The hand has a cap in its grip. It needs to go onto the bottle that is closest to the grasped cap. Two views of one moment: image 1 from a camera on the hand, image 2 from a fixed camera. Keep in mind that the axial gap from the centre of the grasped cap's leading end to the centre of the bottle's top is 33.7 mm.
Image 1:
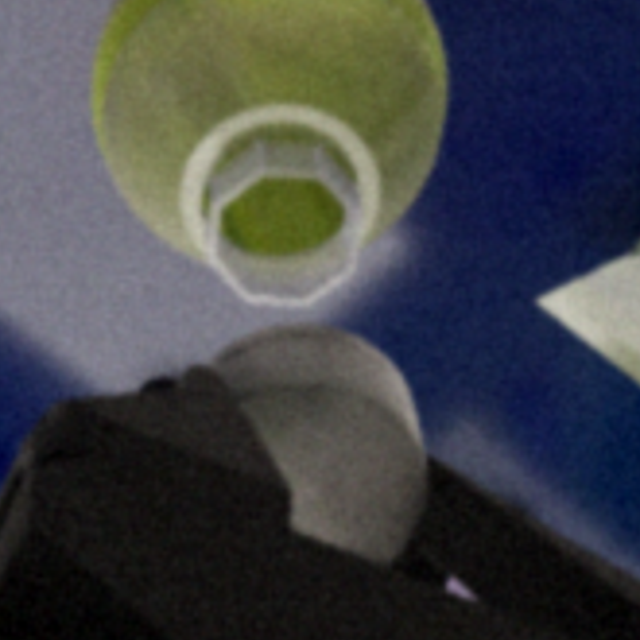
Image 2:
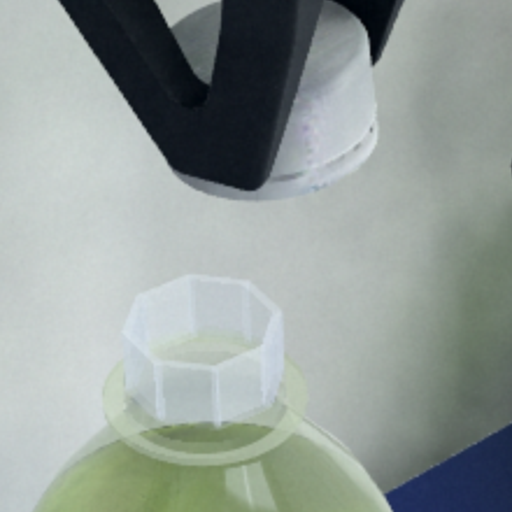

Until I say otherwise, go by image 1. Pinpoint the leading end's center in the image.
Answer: [298, 427]
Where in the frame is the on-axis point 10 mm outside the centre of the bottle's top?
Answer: [286, 269]
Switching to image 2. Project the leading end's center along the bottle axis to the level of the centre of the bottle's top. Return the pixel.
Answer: [276, 323]
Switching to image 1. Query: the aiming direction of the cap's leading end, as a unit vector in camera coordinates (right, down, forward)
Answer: [0.06, -0.37, 0.93]
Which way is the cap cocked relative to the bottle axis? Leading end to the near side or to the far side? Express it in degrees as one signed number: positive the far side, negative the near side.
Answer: 4
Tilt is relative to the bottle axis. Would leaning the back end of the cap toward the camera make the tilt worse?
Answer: Yes
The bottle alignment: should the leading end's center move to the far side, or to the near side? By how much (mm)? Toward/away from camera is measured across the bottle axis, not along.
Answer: Near side, 11.5 mm
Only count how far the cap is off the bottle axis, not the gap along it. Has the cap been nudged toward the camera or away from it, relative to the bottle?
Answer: Away from it
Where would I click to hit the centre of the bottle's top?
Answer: [284, 238]
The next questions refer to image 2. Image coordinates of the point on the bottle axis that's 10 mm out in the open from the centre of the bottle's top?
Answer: [198, 269]
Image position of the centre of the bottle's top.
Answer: [201, 321]
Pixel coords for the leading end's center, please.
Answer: [270, 138]
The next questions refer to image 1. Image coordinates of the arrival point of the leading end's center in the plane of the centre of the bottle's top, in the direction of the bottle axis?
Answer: [287, 304]
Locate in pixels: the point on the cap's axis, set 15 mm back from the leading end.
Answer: [304, 489]
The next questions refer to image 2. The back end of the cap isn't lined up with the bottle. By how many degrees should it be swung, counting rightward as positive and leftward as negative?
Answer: +4°
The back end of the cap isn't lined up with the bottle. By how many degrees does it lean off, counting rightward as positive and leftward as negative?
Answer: -4°
